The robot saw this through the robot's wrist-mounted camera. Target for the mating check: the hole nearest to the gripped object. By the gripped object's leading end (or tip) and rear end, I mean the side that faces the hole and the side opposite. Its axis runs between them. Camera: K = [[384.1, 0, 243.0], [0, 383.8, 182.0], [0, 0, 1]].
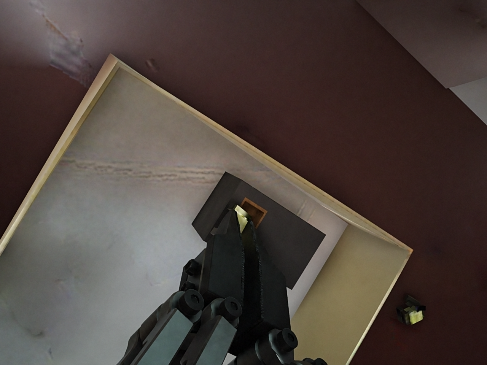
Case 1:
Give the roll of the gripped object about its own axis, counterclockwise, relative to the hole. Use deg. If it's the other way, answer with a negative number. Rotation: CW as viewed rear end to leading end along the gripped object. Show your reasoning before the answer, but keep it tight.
Across its leading end, its midline runs from (218, 236) to (236, 211)
Matched to the hole, that would run from (220, 237) to (234, 210)
So it's rolled about 7° clockwise
Answer: -7

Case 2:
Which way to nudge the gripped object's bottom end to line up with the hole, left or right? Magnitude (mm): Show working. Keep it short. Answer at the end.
Leading end at (227, 224), hole at (244, 222)
Gap along the axis ≈ 1.6 mm
Pushed straight in, it lands at (226, 223)
Its miss has a component of 18.3 px left
Scale that way ≈ 2.05 px/mm
Offset = 18.3 / 2.05 = 8.9 mm
Answer: right, 8.9 mm
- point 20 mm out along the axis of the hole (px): (259, 235)
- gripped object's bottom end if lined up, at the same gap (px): (245, 223)
